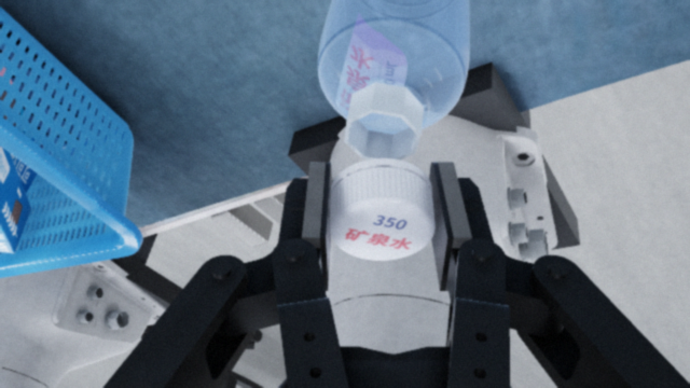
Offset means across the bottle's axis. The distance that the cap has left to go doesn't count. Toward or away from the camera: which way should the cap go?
Toward the camera
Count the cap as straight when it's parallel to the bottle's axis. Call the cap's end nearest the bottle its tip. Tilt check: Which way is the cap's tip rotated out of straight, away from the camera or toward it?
The tip is rotated 3° away from the camera.
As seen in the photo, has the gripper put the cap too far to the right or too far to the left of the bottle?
It has put it too far to the right.
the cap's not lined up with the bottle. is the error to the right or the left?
to the right
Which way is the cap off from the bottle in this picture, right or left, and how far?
Right, 2 mm
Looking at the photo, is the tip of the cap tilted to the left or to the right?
To the left.
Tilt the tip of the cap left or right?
Right
